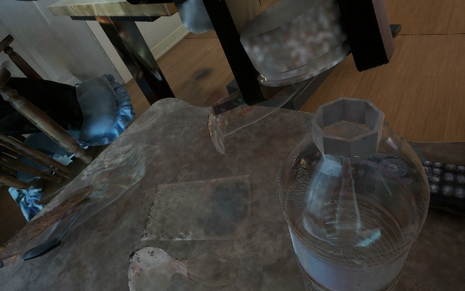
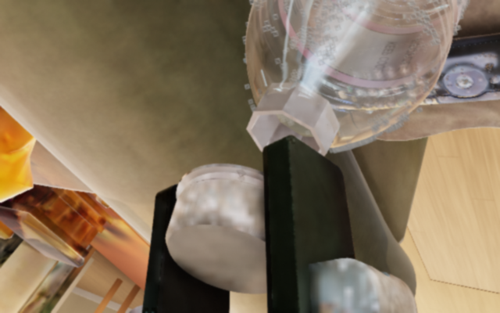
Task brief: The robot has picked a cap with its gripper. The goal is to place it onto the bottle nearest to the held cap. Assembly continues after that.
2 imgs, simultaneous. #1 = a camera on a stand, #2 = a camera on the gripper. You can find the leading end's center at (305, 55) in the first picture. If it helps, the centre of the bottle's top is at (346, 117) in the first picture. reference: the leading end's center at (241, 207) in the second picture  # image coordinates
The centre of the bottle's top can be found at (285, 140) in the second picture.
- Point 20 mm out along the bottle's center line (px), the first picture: (346, 69)
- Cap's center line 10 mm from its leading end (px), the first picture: (292, 23)
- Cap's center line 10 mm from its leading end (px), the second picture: (229, 245)
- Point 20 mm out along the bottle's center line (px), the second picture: (253, 195)
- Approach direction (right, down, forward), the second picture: [0.45, -0.74, 0.50]
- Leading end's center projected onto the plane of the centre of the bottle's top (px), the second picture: (295, 113)
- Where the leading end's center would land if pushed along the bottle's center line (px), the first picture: (314, 132)
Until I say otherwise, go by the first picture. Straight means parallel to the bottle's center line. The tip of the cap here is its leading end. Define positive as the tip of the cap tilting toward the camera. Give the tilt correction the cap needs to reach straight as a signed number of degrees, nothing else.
-5.1
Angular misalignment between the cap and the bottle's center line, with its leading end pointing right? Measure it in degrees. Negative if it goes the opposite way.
14.0
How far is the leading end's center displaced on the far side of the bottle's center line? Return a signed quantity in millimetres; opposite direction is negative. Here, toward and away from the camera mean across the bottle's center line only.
-6.8
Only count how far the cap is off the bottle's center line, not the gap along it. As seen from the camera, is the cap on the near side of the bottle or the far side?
near
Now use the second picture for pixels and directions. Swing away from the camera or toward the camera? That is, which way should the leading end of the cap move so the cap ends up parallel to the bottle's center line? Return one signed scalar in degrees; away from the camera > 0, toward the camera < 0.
-10.6
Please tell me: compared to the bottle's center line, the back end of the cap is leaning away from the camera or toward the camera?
Toward
